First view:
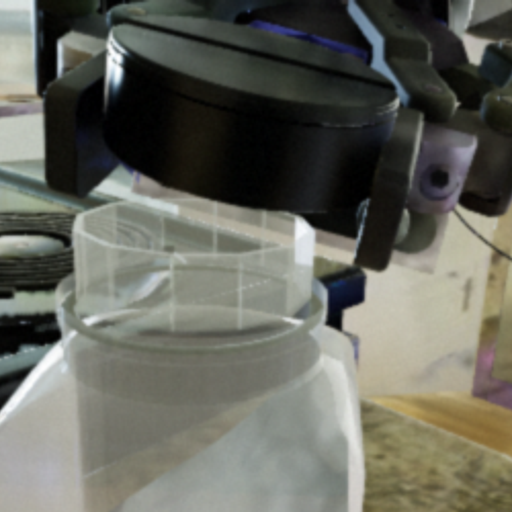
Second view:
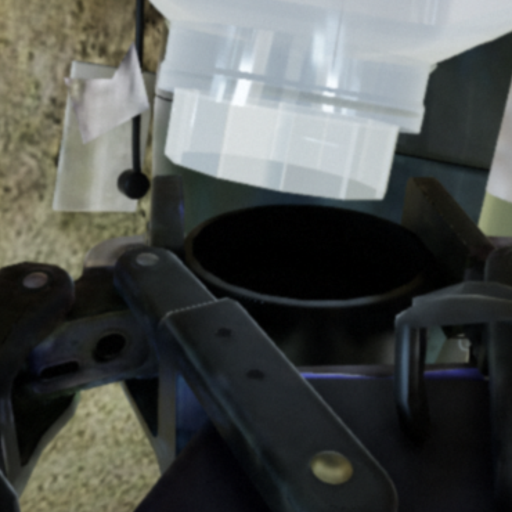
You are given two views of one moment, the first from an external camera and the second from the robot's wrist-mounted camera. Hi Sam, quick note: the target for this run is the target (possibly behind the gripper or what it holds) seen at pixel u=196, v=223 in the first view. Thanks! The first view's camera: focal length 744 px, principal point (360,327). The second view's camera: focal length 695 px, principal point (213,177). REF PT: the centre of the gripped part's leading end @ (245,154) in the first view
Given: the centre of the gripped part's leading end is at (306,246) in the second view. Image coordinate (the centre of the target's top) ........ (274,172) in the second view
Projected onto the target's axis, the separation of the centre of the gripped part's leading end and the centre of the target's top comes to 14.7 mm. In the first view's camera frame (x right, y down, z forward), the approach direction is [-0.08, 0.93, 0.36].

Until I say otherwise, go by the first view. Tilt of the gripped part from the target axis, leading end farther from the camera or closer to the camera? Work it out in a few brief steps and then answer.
If it were straight, the gripped part would be seen about 81° from end-on
It's seen about 71° from end-on
Its rear end leans 81 - 71 = 10° closer to the camera, so its leading end points farther from the camera
Answer: Farther
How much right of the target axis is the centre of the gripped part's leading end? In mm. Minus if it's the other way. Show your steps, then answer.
Leading end at (245,154), target at (196,223)
Gap along the axis ≈ 14.7 mm
Pushed straight on, it lands at (243,225)
Its miss has a component of 47.2 px right
Scale that way ≈ 4.87 px/mm
Offset = 47.2 / 4.87 = 9.7 mm
Answer: 9.7
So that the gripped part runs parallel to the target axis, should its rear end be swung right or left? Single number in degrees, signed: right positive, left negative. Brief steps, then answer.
Leading end at (245,154)
10 mm back along its center line: (253,105)
If it were straight, that would be at (246,103)
The difference has a component of 6.7 px right
At about 5.13 px/mm, that's 6.7 / 5.13 = 1.3 mm
Its rear end leans asin(1.3 / 10) = 7° that way, so its leading end points left
Answer: -7
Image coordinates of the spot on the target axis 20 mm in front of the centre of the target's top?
(196,124)
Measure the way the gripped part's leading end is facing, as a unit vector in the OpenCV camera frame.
[-0.24, 0.83, 0.50]
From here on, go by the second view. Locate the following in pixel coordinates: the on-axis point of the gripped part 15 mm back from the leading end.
(303,307)
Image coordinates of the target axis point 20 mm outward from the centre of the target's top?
(258,260)
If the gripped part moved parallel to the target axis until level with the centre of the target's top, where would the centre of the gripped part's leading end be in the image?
(318,181)
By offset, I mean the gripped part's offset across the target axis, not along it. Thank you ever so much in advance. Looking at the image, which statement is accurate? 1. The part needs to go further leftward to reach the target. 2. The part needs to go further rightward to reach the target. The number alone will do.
1
